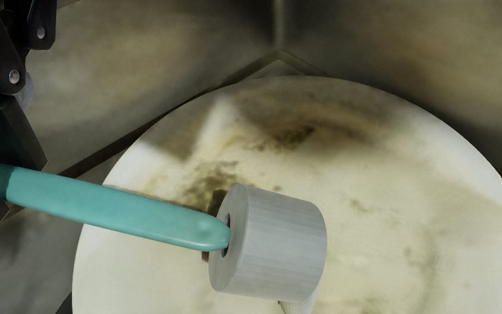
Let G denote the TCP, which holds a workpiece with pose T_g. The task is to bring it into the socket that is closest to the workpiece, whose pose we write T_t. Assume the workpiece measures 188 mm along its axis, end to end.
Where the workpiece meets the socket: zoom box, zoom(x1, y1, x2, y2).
zoom(80, 84, 310, 314)
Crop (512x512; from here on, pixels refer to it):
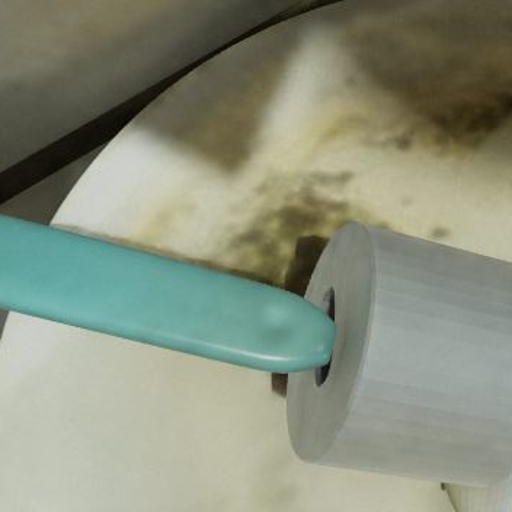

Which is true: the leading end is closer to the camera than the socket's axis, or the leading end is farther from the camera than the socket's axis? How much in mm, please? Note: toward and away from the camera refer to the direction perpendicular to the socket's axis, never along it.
14 mm closer

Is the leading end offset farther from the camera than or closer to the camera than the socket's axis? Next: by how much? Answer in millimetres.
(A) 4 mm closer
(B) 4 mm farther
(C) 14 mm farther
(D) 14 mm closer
D

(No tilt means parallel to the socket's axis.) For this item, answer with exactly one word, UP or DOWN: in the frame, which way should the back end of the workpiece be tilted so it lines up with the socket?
DOWN

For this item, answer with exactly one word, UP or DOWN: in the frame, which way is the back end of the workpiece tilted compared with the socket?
UP

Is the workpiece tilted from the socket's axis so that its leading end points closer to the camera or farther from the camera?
closer

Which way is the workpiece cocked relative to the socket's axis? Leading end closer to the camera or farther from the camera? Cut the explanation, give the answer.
closer

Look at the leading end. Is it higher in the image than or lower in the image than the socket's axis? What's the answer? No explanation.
lower
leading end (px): (333,344)
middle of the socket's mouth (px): (324,335)
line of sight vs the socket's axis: 73°
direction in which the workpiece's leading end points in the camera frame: [0.96, 0.26, 0.05]
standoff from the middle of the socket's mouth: 2 mm
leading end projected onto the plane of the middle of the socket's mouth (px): (345,347)
